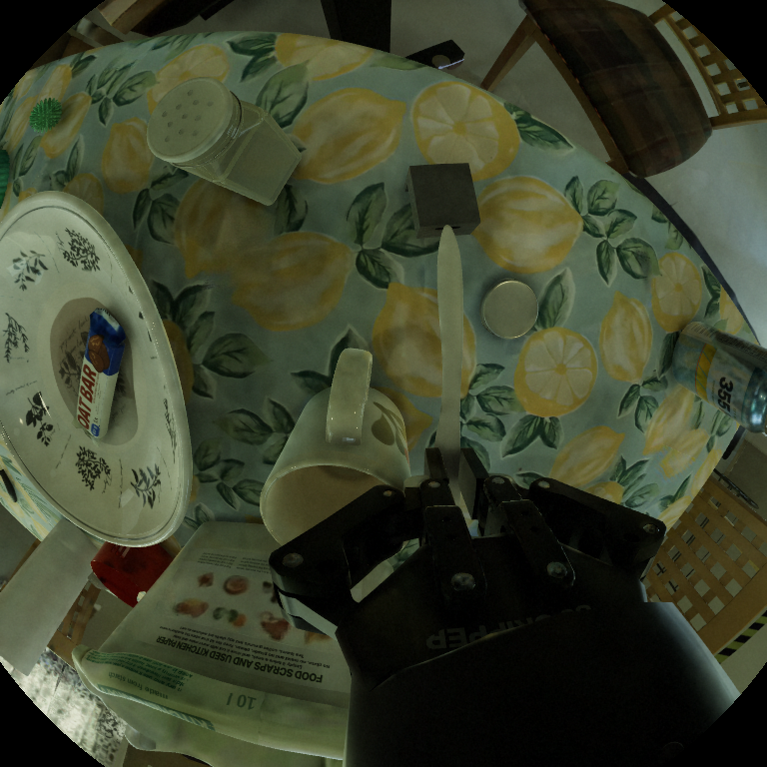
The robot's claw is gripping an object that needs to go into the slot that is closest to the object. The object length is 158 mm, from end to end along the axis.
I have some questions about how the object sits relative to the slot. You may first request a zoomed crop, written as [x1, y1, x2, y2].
[390, 190, 530, 330]
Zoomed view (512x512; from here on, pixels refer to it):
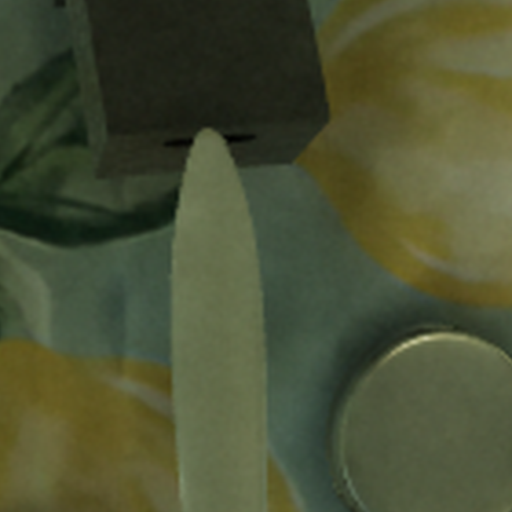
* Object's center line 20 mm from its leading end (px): [215, 274]

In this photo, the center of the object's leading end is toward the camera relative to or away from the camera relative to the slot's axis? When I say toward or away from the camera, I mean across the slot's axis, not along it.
Toward

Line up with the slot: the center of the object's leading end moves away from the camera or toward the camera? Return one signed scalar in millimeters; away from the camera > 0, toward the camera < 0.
10
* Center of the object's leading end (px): [207, 128]
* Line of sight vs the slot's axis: 74.4°

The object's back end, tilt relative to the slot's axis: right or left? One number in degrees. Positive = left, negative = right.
5.6
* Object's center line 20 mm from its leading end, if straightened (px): [230, 273]
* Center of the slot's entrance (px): [208, 140]
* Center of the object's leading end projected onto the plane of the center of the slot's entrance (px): [206, 121]
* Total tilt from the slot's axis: 5.6°
